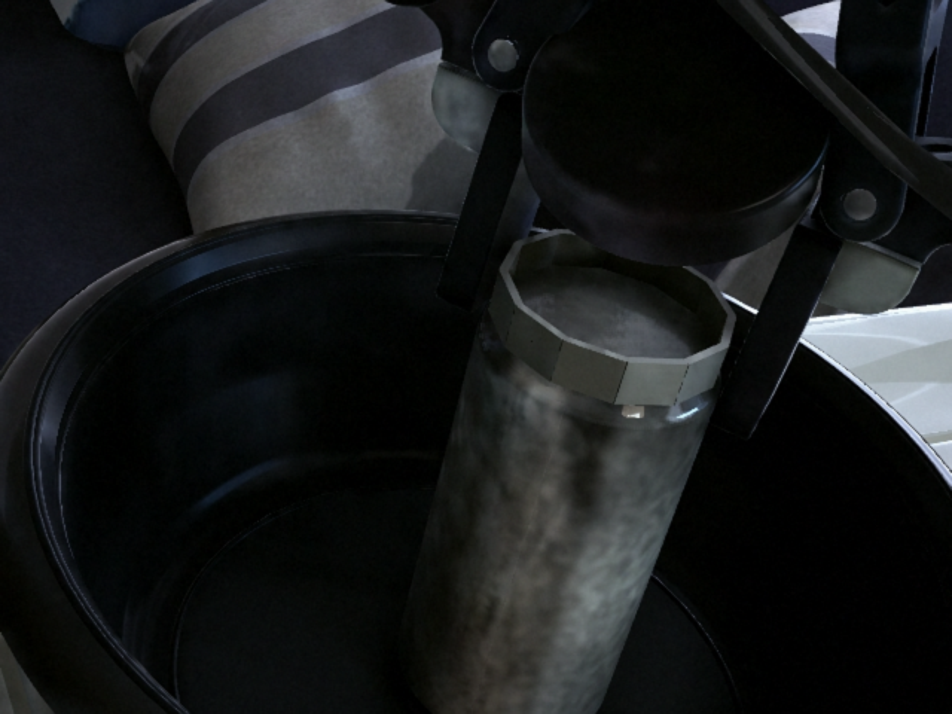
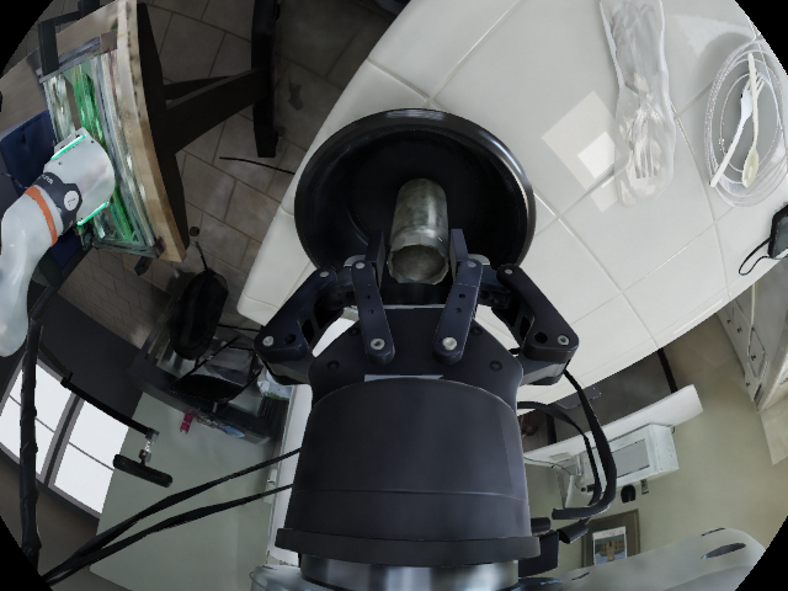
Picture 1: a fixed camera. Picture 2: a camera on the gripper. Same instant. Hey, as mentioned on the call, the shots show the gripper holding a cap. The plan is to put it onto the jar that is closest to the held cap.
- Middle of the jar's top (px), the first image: [618, 292]
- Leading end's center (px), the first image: [670, 146]
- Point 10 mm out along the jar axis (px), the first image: [636, 239]
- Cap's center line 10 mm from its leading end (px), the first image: [678, 101]
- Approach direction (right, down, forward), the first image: [-0.21, 0.81, 0.55]
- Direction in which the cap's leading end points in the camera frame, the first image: [0.00, 0.53, 0.85]
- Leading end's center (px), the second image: [416, 295]
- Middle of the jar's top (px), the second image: [417, 266]
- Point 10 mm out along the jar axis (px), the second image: [417, 277]
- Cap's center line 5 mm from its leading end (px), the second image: [416, 303]
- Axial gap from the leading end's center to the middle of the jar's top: 25.7 mm
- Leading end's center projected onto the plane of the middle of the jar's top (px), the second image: [418, 264]
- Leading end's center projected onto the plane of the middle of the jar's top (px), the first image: [624, 289]
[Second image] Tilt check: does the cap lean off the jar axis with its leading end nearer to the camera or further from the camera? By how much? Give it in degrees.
26° nearer
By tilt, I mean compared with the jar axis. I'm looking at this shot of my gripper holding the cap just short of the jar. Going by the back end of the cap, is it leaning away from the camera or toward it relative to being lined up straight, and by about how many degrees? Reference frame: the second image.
Away from the camera, 26°
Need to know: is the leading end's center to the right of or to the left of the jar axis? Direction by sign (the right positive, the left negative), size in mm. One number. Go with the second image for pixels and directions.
0.3
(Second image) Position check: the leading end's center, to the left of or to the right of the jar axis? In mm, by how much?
0.3 mm right
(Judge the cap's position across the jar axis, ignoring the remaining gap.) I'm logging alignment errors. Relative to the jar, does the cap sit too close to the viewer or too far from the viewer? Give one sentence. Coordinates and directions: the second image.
It sits too close to the viewer.
